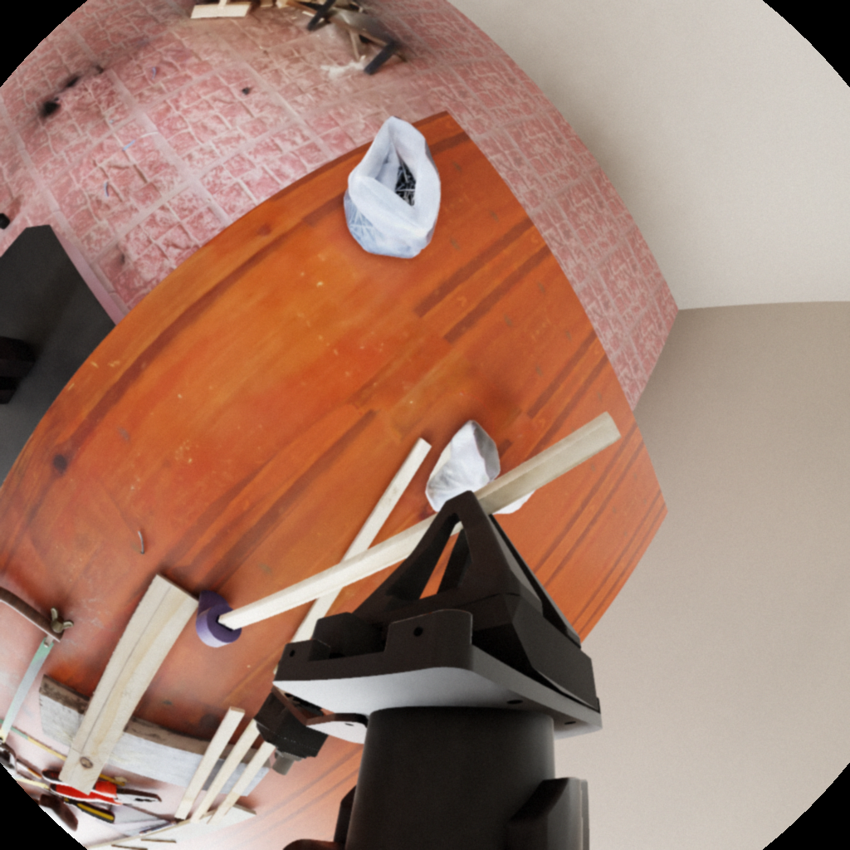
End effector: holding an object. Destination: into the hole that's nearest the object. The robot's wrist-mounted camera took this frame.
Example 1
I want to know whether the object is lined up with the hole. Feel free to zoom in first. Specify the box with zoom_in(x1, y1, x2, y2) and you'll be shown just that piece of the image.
zoom_in(180, 580, 280, 680)
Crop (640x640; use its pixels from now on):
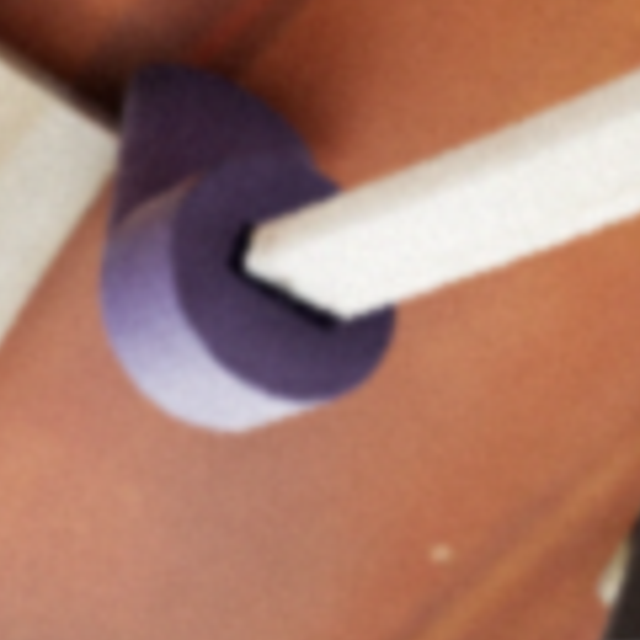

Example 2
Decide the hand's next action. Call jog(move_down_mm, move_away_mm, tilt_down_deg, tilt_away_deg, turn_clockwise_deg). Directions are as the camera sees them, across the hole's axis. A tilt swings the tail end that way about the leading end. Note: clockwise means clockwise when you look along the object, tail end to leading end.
jog(-0.3, 0.4, -1, 0, 7)

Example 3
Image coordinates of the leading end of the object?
(298, 274)

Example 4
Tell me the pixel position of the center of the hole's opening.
(286, 277)

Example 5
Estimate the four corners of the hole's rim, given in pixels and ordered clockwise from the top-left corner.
(244, 218), (348, 286), (329, 335), (223, 267)

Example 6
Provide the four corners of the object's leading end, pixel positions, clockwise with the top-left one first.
(254, 226), (354, 278), (343, 321), (242, 269)

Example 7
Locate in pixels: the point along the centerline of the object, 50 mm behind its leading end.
(495, 196)

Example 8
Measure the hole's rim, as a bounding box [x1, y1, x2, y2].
[223, 218, 348, 335]

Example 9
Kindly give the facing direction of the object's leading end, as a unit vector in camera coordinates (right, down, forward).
[-0.79, 0.52, 0.31]

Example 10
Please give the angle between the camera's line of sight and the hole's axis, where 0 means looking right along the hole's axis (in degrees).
30 deg

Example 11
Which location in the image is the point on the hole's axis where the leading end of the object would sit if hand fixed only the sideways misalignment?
(300, 271)
